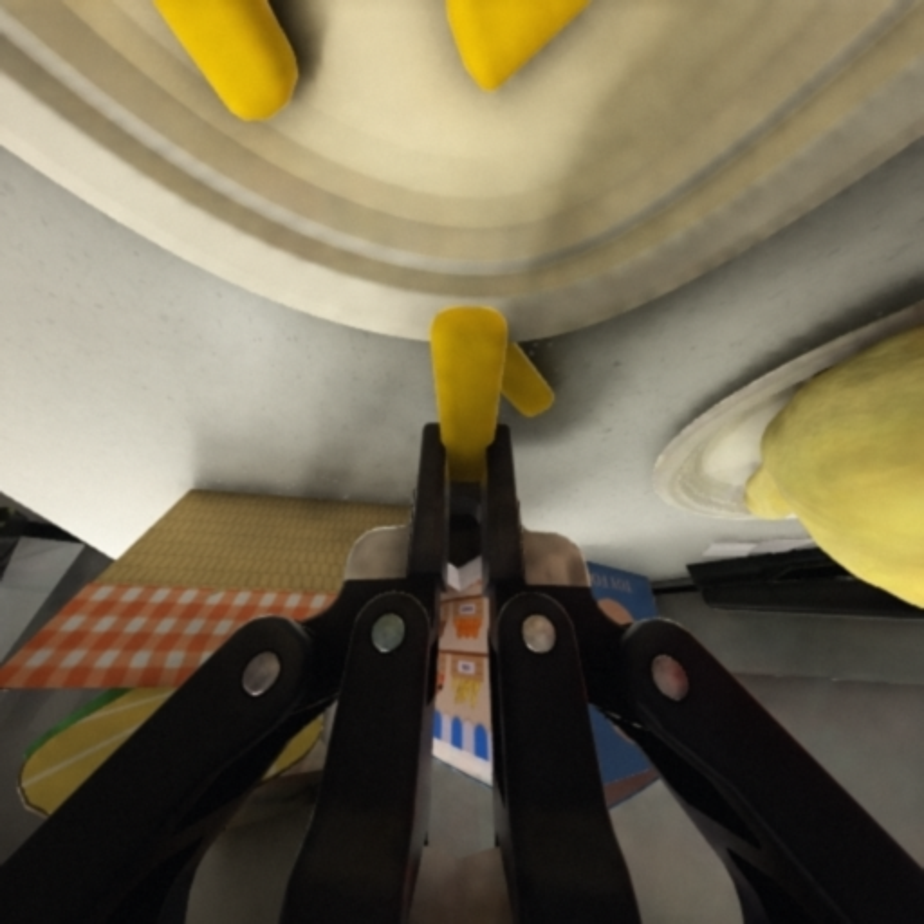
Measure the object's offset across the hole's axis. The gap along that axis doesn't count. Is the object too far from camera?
Yes
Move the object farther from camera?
No
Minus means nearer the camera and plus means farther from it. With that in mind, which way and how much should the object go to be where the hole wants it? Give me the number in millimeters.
-8.0 mm
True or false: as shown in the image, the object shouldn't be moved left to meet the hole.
False
